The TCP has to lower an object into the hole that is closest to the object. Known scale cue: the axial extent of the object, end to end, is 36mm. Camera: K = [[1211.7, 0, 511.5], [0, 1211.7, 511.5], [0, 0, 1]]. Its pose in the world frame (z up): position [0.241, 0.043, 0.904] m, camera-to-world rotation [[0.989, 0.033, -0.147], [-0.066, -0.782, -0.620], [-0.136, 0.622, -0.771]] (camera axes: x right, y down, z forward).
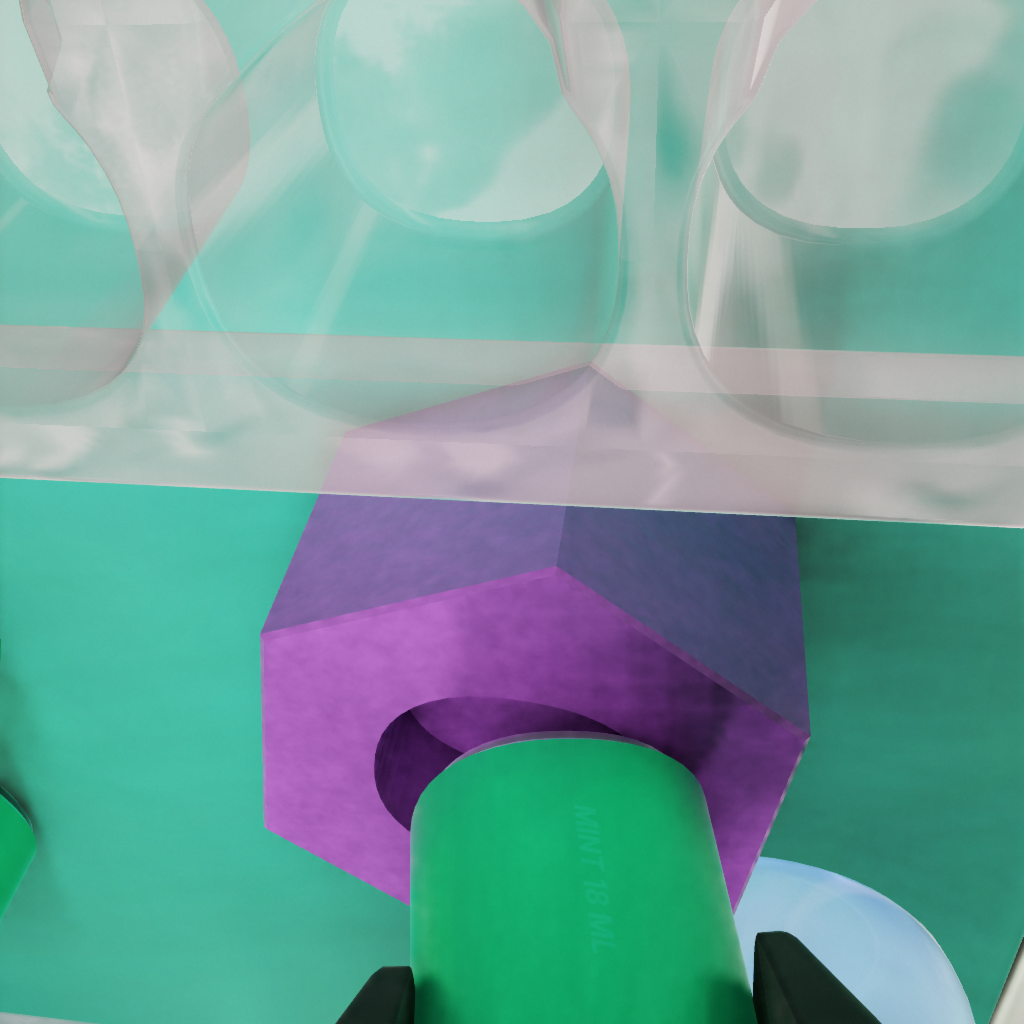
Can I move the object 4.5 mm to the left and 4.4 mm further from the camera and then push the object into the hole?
Not yet. Tilt the object's tail end 11° to the left, pivoting on its leading end. Then make that move, and slide it straight in.
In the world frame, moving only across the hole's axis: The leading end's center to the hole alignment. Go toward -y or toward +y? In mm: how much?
3.7 mm -y
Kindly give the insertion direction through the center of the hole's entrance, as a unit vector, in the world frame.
[0.00, 0.00, -1.00]
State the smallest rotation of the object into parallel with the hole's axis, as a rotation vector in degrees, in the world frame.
[0, -12, 0]
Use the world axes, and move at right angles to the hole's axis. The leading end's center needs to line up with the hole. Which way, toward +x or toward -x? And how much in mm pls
5.1 mm -x
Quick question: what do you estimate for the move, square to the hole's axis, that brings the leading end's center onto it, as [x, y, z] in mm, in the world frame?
[-5.1, -3.7, 0.0]
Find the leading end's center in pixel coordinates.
(554, 796)
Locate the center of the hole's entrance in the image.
(513, 788)
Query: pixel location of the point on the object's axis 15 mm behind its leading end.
(568, 919)
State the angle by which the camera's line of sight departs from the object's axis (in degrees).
52
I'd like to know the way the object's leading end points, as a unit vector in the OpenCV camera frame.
[-0.06, -0.62, 0.78]
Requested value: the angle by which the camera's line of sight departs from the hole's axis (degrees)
52
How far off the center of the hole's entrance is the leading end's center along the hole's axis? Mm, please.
3.5 mm
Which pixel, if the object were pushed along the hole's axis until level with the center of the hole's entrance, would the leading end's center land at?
(557, 770)
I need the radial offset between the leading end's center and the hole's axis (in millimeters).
6.3
